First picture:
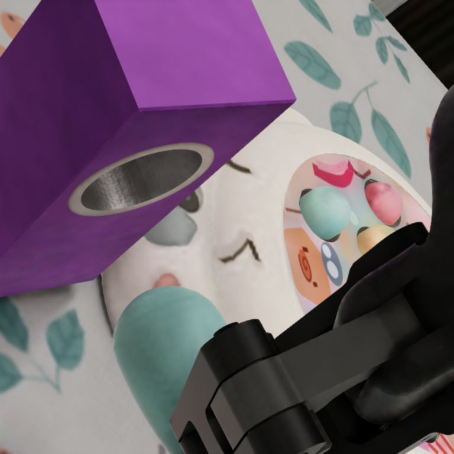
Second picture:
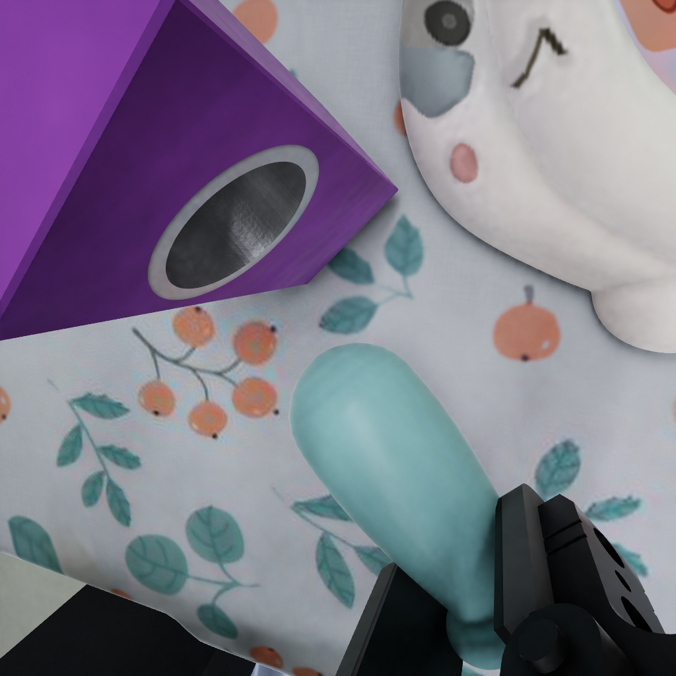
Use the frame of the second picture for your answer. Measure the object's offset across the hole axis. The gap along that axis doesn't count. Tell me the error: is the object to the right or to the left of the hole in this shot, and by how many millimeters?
To the left, 6.0 millimeters
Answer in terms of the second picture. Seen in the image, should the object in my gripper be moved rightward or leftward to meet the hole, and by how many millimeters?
Rightward, 6.0 mm
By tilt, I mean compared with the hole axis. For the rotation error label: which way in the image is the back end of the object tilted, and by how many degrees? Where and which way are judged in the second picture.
Left, 2°
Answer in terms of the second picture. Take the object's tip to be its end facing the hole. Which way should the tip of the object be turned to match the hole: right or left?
Left
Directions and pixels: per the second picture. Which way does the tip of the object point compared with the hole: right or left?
Right
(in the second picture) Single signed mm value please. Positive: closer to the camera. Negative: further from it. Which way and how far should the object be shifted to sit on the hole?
9.5
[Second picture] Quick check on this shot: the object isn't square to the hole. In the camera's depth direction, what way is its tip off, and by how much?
Away from the camera, 8°
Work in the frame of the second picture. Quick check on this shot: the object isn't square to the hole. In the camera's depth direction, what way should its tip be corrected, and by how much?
Toward the camera, 8°
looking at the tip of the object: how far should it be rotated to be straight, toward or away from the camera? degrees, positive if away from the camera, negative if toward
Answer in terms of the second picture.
-8°
